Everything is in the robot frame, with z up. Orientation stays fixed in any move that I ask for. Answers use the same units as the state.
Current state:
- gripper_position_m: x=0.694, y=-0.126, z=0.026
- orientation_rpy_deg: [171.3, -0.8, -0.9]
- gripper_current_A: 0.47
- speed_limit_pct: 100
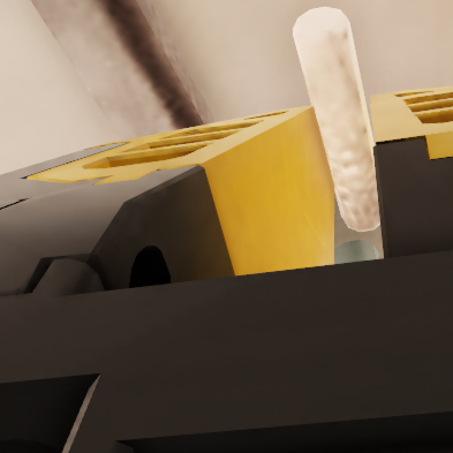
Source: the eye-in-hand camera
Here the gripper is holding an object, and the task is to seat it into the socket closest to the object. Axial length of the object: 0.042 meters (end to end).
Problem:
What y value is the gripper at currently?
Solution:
-0.126 m
